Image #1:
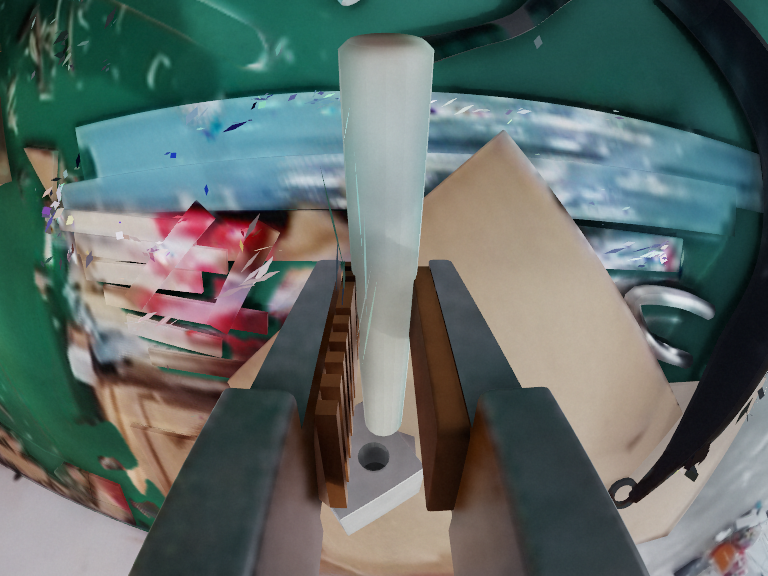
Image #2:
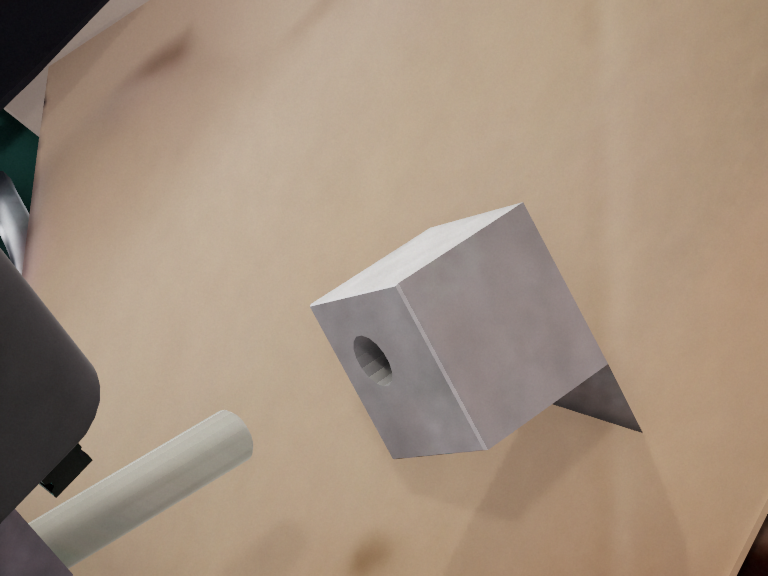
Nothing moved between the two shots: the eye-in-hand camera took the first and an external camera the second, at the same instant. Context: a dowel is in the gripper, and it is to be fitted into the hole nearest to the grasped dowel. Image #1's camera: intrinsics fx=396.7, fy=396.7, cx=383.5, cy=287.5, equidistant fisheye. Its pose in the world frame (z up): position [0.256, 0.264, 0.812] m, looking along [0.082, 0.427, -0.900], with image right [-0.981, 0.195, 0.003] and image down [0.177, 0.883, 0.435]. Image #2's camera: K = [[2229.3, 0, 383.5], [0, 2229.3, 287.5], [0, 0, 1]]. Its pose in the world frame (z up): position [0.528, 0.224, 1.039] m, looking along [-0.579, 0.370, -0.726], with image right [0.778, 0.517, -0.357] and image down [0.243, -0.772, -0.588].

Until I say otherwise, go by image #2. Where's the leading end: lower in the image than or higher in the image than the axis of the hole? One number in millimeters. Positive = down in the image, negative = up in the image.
-2.8

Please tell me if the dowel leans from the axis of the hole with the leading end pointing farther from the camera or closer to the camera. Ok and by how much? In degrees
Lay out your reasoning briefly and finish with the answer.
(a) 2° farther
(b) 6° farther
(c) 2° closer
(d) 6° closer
If it were straight, the dowel would be seen about 67° from end-on
It's seen about 65° from end-on
Its rear end leans 67 - 65 = 2° closer to the camera, so its leading end points farther from the camera
Final answer: a

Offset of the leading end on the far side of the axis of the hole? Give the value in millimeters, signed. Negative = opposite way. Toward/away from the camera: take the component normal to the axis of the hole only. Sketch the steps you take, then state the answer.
Image #2: leading end at (238, 432), hole at (372, 361)
Image #1: leading end at (383, 420), hole at (373, 456)
Let g be the gap along the axis, d the offset away from image #2's camera, and s the offset downward in image #2
s ≈ -2.8 mm
In image #2 it looks 28.3 mm out along the axis: 0.89 g + 0.46 d = 28.3
In image #1 it looks 3.5 mm across the axis (right is positive): 0.76 d - 0.65 s = 3.5
Solving: g = 30.7 mm, d = 2.2 mm
Final answer: 2.2

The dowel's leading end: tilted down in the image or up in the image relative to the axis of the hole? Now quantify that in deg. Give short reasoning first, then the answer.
Leading end at (238, 432)
30 mm back along its center line: (109, 509)
If it were straight, that would be at (111, 516)
The difference has a component of 7.1 px up in the image
At about 5.52 px/mm, that's 7.1 / 5.52 = 1.3 mm
Its rear end leans asin(1.3 / 30) = 2° that way, so its leading end points down in the image
Final answer: Down, 2°
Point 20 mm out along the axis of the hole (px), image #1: (372, 434)
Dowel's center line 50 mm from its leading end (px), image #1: (384, 313)
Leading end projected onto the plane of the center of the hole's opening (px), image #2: (360, 351)
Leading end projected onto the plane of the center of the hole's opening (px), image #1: (383, 457)
